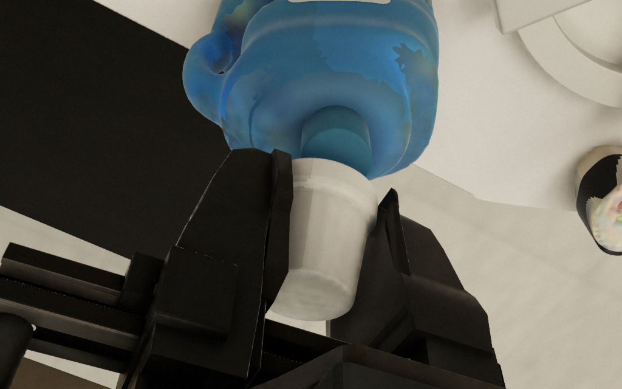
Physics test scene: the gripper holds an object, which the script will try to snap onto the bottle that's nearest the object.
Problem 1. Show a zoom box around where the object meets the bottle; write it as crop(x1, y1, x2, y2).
crop(160, 90, 420, 350)
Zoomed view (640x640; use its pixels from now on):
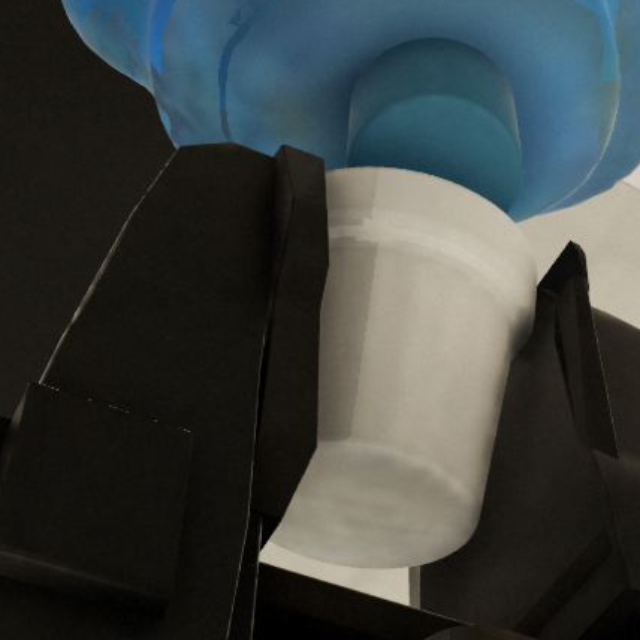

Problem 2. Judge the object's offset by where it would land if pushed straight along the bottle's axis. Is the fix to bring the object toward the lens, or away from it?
Toward the lens, 4.0 mm.

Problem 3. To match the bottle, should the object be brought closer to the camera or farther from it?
Closer

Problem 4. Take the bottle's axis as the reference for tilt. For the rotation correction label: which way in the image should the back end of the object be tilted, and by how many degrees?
Right, 7°

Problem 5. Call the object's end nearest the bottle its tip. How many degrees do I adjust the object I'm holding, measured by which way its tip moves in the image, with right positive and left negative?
-7°

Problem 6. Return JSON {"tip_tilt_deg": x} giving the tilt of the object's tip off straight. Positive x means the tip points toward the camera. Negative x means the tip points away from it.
{"tip_tilt_deg": 20}

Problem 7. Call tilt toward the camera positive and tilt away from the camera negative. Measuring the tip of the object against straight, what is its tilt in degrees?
+20°

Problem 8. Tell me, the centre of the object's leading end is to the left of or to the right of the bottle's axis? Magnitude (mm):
4.0 mm left

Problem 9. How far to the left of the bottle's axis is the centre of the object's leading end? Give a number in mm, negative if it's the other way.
4.0

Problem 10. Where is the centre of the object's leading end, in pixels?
(389, 262)

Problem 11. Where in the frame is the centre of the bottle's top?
(434, 175)

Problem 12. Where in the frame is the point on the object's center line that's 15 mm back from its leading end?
(367, 411)

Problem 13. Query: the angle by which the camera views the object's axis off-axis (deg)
52

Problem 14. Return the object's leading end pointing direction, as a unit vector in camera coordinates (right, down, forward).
[0.12, -0.78, 0.62]

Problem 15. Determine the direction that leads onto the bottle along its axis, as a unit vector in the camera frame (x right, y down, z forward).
[0.01, -0.52, 0.86]

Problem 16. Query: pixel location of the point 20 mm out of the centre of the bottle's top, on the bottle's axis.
(440, 300)

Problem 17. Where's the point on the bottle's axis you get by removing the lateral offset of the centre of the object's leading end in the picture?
(436, 219)

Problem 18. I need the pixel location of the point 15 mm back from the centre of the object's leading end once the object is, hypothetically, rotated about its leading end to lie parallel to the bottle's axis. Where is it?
(389, 365)

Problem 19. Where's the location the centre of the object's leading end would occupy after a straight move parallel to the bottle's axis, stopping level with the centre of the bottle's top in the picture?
(389, 217)
